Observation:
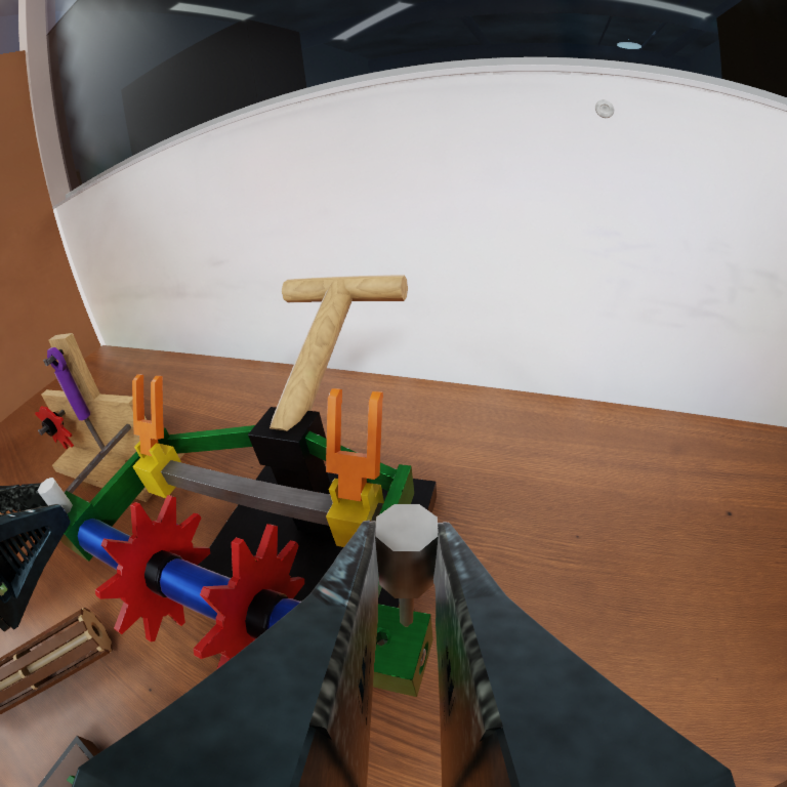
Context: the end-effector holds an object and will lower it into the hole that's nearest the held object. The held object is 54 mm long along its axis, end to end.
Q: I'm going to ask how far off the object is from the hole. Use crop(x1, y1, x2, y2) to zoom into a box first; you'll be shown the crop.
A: crop(360, 560, 480, 680)
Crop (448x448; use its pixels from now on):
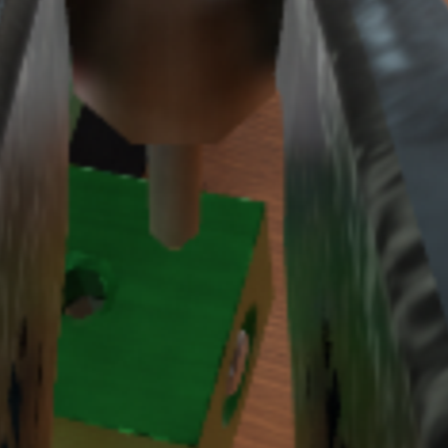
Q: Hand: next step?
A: Swing the object's back end 5° left, pivoting on its lower end. Move the object 9.9 mm left and 6.5 mm to the far side. Then guide it straight in.
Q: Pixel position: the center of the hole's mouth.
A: [76, 288]
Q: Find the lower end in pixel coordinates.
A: [174, 242]
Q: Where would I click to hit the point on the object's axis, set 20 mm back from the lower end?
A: [174, 139]
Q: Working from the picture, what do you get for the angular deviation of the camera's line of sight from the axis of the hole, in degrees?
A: 23
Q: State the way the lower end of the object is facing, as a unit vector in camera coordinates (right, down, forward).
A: [0.02, 0.84, 0.55]
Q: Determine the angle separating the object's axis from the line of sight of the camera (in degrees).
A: 24
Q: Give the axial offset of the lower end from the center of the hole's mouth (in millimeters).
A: 19.8
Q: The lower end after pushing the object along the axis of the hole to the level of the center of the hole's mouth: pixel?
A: [190, 317]
